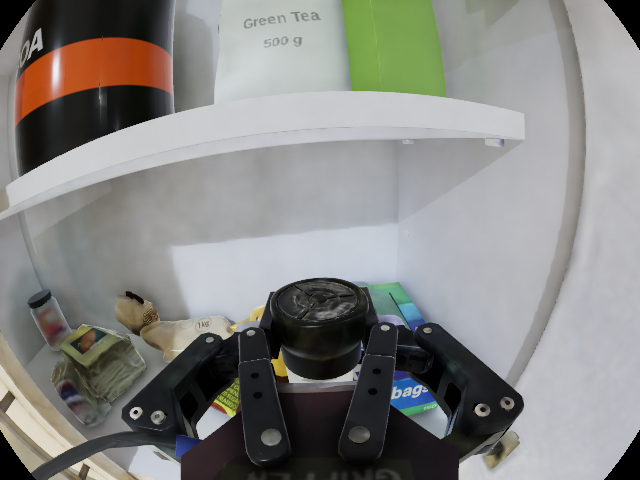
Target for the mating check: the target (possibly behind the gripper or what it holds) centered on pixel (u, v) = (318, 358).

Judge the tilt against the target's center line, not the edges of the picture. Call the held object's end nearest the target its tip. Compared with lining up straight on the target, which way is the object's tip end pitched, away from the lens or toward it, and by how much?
Toward the lens, 4°
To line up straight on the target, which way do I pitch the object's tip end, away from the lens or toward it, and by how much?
Away from the lens, 4°
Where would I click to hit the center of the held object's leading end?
(321, 353)
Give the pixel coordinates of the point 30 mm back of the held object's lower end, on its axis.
(318, 311)
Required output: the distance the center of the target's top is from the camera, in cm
16.0 cm
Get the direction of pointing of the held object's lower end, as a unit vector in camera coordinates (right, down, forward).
[0.06, 0.96, 0.29]
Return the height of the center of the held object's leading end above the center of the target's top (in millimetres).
4.3 mm
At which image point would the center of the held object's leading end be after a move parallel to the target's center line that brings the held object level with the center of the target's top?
(322, 357)
